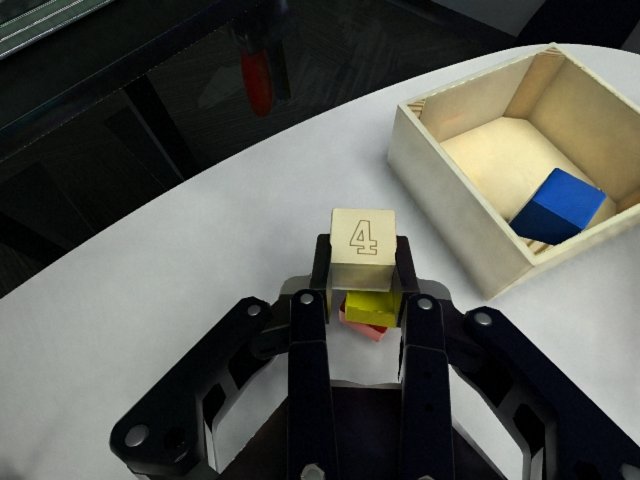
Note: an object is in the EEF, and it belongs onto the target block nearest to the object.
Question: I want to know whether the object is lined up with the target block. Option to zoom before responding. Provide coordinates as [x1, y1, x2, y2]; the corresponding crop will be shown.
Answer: [260, 180, 440, 360]
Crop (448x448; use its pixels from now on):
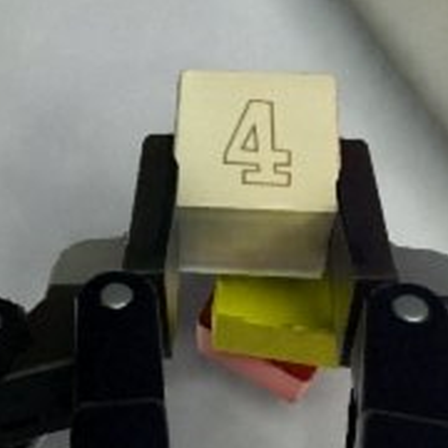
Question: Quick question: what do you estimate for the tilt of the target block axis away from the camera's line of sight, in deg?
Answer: 21
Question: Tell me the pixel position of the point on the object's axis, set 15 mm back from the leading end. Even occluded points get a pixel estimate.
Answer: (253, 173)
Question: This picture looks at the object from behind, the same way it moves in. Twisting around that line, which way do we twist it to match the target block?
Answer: Clockwise.
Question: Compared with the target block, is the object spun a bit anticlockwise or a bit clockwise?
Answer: anticlockwise
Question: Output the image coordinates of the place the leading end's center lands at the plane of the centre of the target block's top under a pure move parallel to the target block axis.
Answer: (249, 217)
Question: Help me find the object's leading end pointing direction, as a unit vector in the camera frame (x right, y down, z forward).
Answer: [0.06, 0.54, 0.84]
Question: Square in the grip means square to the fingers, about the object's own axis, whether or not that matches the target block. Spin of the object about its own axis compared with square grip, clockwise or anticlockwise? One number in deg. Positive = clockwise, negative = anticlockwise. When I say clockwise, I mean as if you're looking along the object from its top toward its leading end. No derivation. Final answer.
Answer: 0
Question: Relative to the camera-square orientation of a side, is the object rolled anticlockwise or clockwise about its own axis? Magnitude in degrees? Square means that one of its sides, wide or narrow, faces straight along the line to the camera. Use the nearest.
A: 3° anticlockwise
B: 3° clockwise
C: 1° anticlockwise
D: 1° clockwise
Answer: A
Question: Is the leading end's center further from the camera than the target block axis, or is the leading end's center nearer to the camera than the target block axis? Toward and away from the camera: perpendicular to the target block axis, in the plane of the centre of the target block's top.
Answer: Further
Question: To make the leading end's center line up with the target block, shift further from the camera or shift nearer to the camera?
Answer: Nearer
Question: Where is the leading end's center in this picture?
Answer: (250, 211)
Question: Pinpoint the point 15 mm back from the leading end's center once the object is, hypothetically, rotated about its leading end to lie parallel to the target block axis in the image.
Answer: (254, 180)
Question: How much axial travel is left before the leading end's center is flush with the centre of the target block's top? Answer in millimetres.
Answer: 4 mm
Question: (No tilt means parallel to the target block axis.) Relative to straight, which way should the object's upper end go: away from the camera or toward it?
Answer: Its upper end should go toward the camera.
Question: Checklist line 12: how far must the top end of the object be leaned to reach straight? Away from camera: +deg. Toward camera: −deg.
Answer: -5°
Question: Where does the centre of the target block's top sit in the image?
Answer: (294, 256)
